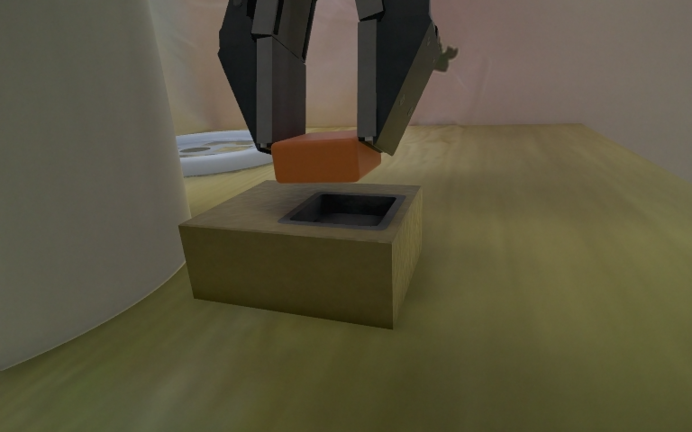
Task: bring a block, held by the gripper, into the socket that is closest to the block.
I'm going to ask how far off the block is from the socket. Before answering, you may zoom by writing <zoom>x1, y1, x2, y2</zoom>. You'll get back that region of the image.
<zoom>150, 40, 410, 300</zoom>
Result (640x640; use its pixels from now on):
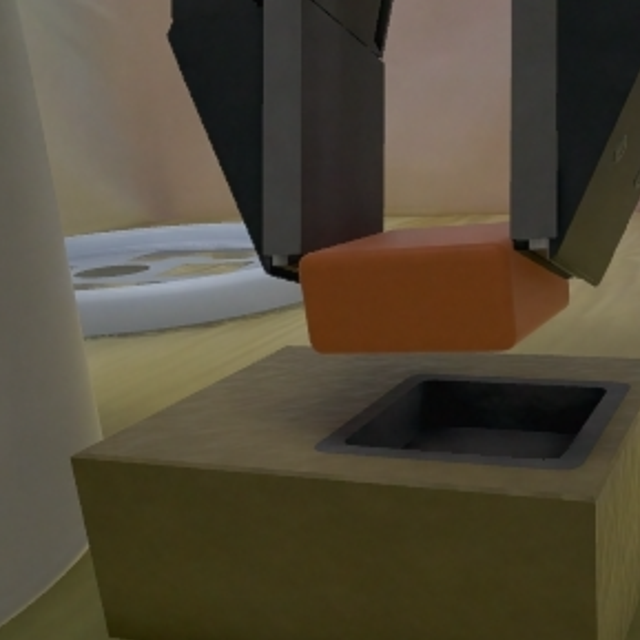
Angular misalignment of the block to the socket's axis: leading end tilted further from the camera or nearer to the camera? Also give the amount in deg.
3 deg nearer
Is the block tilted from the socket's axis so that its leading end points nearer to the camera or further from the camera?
Nearer
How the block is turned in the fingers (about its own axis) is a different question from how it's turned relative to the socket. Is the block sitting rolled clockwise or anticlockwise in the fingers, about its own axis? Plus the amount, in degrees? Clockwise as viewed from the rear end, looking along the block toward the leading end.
1 deg clockwise
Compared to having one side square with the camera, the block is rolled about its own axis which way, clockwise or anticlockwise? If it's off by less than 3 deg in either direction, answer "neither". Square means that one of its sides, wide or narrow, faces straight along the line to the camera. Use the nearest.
Clockwise
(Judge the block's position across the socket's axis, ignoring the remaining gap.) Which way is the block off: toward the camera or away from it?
Toward the camera, 1.9 mm.
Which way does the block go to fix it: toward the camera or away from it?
Away from the camera, 1.9 mm.
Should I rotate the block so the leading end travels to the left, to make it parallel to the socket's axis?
Yes
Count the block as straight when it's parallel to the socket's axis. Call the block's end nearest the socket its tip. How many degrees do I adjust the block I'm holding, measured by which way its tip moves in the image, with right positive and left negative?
-2°
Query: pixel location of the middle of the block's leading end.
(447, 332)
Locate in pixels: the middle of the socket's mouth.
(482, 414)
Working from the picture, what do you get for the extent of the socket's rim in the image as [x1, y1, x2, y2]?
[338, 379, 609, 460]
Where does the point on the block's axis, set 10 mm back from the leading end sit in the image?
(440, 265)
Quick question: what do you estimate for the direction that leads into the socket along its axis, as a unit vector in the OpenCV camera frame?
[0.05, 0.94, 0.34]
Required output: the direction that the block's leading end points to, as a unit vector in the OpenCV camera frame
[0.10, 0.95, 0.30]
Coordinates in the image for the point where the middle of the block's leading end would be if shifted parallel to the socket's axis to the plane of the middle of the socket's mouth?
(453, 420)
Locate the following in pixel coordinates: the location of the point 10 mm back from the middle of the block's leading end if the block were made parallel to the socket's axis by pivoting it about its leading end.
(443, 266)
